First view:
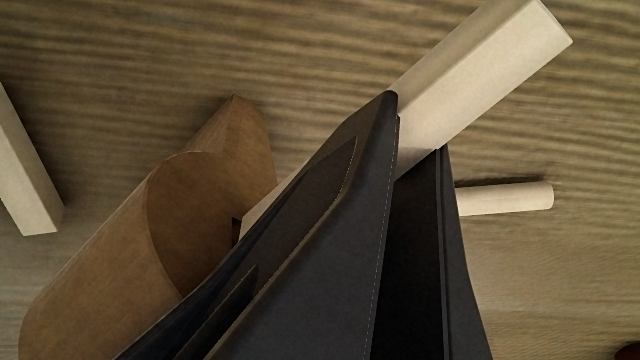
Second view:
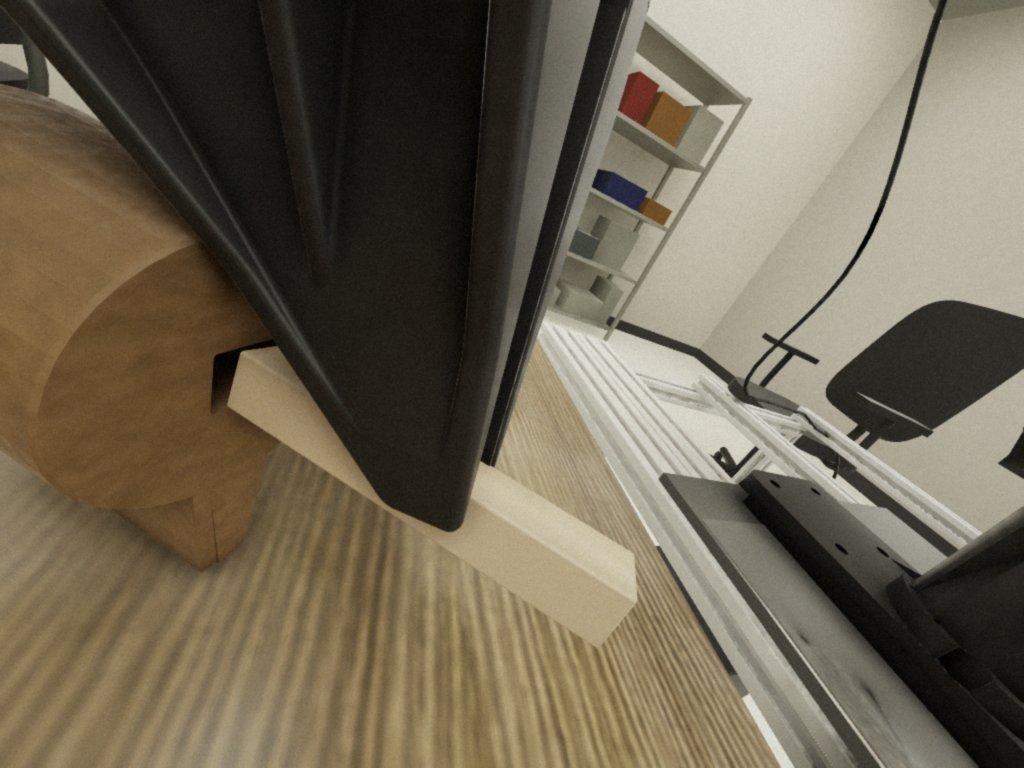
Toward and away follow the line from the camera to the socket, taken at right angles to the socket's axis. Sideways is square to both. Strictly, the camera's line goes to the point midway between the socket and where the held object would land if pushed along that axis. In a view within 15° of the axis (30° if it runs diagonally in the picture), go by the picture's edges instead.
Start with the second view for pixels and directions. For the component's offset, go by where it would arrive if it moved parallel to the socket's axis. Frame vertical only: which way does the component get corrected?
Toward the bottom
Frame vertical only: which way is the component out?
Toward the top
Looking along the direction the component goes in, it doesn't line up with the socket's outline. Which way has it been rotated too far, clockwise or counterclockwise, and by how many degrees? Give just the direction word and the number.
clockwise 8
